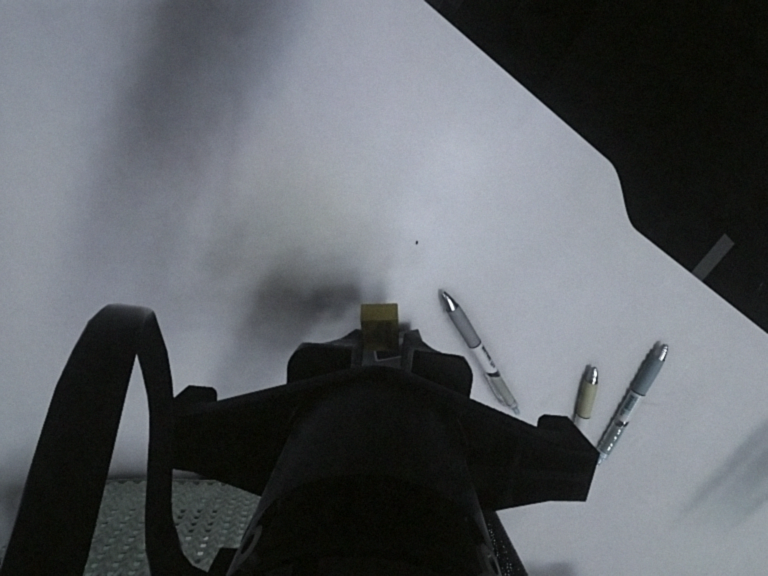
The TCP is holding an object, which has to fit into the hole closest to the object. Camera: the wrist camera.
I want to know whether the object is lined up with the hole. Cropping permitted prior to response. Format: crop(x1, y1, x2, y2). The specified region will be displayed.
crop(320, 270, 460, 410)
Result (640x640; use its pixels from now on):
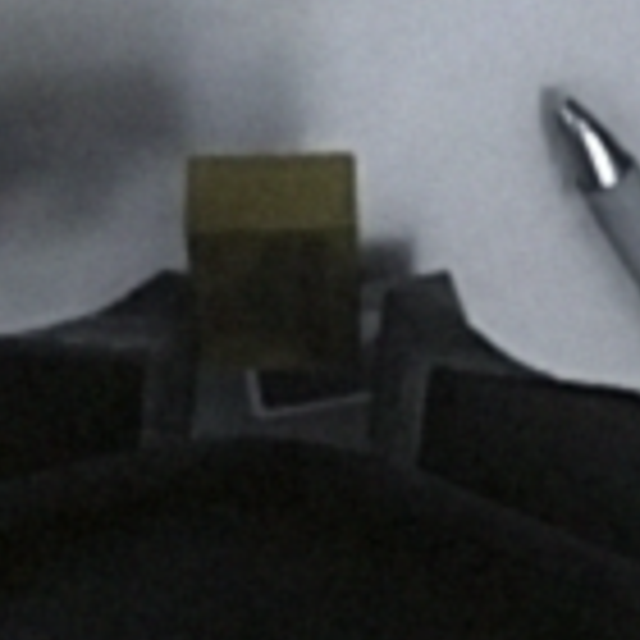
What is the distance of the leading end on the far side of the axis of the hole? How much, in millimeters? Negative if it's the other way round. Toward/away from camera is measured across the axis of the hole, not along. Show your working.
Leading end at x=281, y=333, hole at x=332, y=360
Gap along the axis ≈ 17.9 mm
Pushed straight in, it lands at x=286, y=415
Its miss has a component of 53.3 px closer to the camera
Scale that way ≈ 5.2 px/mm
Offset = 53.3 / 5.2 = 10.2 mm
Answer: -10.2
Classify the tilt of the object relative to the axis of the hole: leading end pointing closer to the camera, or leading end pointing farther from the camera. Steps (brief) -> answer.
If it were straight, the object would be seen about 42° from end-on
It's seen about 33° from end-on
Its tail end leans 42 - 33 = 9° closer to the camera, so its leading end points farther from the camera
Answer: farther
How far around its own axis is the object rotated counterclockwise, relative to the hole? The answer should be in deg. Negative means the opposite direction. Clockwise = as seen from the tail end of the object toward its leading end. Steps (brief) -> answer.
Across its leading end, its midline runs from x=205, y=336 to x=357, y=330
Matched to the hole, that would run from x=206, y=347 to x=356, y=319
So it's rolled about 9° clockwise
Answer: -9
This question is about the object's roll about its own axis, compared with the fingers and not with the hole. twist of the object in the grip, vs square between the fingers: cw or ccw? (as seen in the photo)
ccw
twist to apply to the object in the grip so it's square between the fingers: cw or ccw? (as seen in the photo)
cw
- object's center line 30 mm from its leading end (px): x=272, y=201
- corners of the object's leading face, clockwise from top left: x=206, y=299, x=355, y=293, x=360, y=369, x=204, y=375
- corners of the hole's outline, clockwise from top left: x=247, y=336, x=396, y=312, x=420, y=384, x=263, y=411
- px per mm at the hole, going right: 6.5
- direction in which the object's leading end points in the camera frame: [0.03, 0.68, 0.73]
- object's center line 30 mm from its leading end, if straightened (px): x=271, y=172
